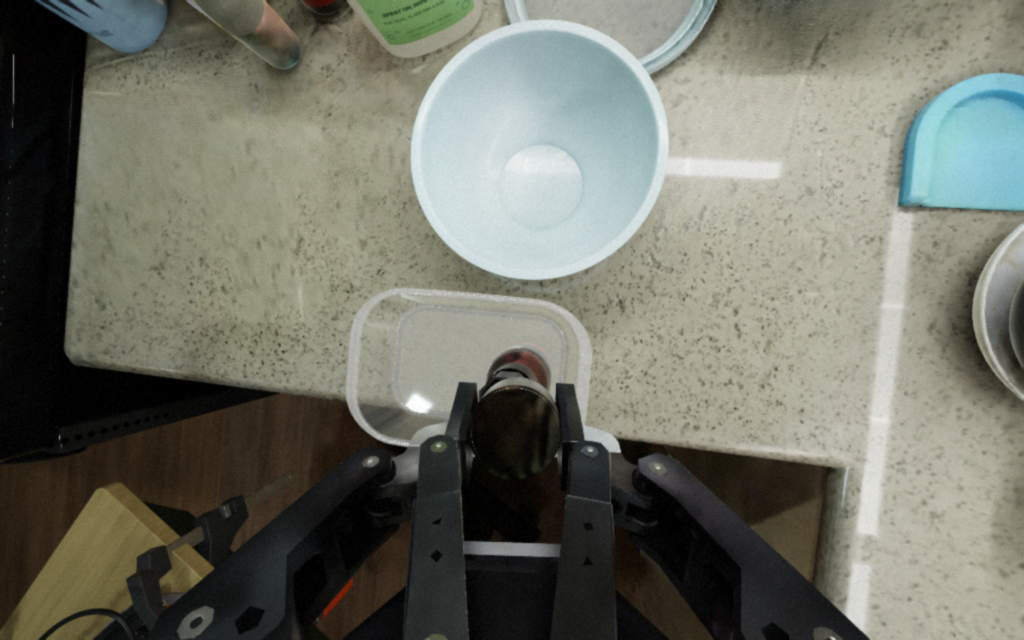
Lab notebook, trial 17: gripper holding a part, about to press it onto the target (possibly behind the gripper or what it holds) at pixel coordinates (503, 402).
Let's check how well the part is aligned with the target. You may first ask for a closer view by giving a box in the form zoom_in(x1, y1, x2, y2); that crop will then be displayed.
zoom_in(440, 320, 610, 490)
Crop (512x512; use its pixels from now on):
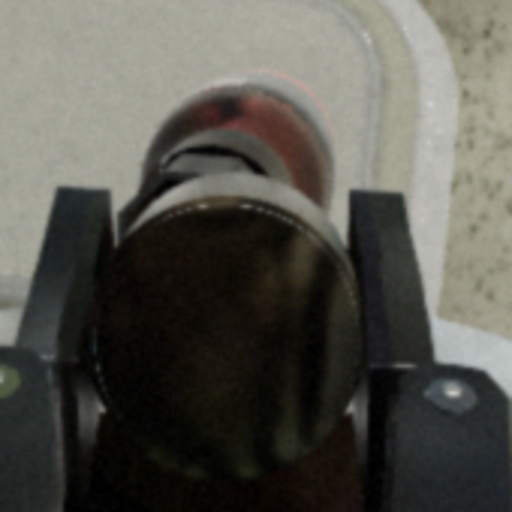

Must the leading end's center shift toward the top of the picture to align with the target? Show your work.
Leading end at [232, 295], target at [191, 249]
Gap along the axis ≈ 40.9 mm
Pushed straight on, it lands at [259, 234]
Its miss has a component of 16.9 px toward the top of the picture
Scale that way ≈ 5.73 px/mm
Offset = 16.9 / 5.73 = 2.9 mm
Final answer: no

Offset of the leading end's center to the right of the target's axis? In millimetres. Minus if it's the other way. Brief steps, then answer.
Leading end at [232, 295], target at [191, 249]
Gap along the axis ≈ 40.9 mm
Pushed straight on, it lands at [259, 234]
Its miss has a component of 67.3 px to the right
Scale that way ≈ 5.71 px/mm
Offset = 67.3 / 5.71 = 11.8 mm
Final answer: 11.8

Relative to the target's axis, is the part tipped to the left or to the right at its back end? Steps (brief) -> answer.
Leading end at [232, 295]
20 mm back along its center line: [228, 330]
If it were straight, that would be at [214, 337]
The difference has a component of 13.2 px to the right
At about 8.12 px/mm, that's 13.2 / 8.12 = 1.6 mm
Its back end leans asin(1.6 / 20) = 5° that way, so its leading end points to the left
Final answer: right

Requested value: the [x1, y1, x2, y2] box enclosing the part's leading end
[112, 172, 354, 419]

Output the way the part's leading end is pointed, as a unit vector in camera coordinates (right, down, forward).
[0.04, 0.03, 1.00]
